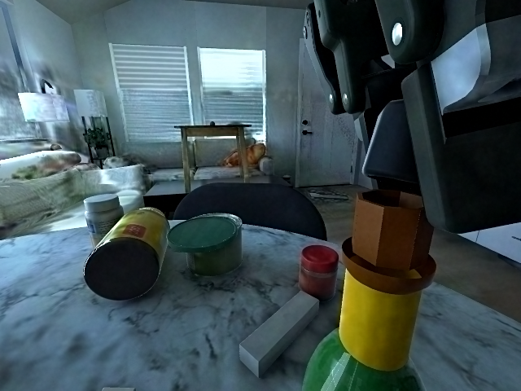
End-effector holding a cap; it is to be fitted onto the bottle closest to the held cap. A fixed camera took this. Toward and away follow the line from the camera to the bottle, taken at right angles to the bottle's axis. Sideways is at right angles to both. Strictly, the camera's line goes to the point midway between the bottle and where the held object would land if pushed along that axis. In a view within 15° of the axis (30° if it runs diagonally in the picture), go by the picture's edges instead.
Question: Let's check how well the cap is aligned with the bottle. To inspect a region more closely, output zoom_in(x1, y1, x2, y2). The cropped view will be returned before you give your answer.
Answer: zoom_in(311, 80, 521, 290)
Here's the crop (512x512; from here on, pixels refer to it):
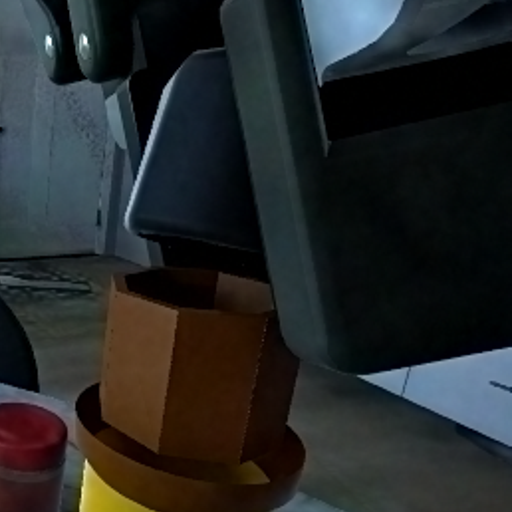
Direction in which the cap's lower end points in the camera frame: [-0.25, 0.96, 0.11]
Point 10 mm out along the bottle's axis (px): (214, 208)
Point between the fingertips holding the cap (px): (315, 325)
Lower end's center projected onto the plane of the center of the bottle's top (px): (228, 289)
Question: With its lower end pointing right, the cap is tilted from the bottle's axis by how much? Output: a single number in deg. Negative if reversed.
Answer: -8
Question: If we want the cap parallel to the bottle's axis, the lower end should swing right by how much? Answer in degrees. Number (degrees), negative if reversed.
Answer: +8
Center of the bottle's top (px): (202, 288)
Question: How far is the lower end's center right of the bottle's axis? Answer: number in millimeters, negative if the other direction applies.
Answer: +2.7
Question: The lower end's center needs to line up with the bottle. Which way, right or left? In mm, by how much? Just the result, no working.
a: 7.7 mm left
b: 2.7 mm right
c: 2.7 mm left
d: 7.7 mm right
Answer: c
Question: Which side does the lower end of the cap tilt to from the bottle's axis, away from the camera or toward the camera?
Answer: Toward
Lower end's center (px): (233, 256)
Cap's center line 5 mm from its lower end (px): (246, 216)
